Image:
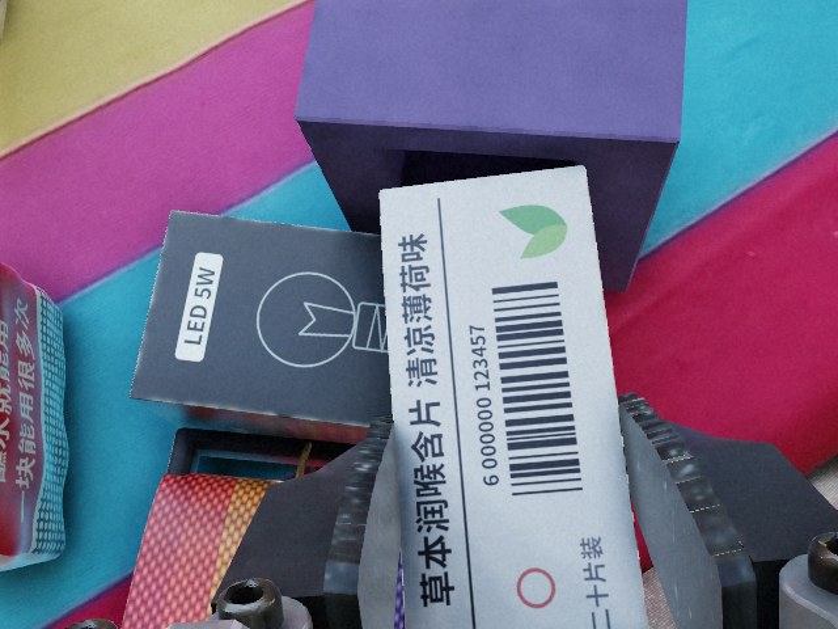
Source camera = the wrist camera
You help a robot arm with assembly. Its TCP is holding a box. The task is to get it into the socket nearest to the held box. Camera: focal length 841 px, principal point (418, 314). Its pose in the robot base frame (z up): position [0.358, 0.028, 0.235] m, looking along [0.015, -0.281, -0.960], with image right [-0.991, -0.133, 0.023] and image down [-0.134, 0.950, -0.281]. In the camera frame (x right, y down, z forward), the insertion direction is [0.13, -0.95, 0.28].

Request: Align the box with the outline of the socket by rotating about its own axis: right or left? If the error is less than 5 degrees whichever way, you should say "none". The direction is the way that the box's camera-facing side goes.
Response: none

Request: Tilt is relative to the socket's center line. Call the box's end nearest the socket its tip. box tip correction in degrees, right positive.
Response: 11.6

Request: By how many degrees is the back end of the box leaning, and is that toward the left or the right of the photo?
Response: 11.6°, toward the right.

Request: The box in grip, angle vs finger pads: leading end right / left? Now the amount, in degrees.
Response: right, 0.2 degrees
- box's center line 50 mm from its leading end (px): (513, 498)

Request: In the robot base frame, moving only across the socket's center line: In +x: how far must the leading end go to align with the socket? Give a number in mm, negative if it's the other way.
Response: 1

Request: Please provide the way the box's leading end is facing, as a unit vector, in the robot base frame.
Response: [0.20, -0.98, -0.01]

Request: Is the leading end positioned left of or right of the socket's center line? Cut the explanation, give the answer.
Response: right
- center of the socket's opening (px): (477, 190)
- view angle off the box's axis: 66.3 degrees
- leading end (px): (484, 207)

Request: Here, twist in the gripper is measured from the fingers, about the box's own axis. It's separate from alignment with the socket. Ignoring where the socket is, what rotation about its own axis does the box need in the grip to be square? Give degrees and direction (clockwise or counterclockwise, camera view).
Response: 2.3° clockwise
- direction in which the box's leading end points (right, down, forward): [-0.07, -0.95, 0.29]
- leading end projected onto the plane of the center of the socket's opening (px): (488, 176)

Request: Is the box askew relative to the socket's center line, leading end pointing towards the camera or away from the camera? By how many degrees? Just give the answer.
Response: away, 0.2 degrees

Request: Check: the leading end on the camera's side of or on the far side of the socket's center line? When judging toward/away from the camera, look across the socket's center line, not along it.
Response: camera's side

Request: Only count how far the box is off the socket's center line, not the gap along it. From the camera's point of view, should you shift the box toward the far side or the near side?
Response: The far side
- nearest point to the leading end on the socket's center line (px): (474, 220)

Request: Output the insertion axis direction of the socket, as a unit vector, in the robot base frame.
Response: [0.00, -1.00, 0.00]
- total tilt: 11.6 degrees
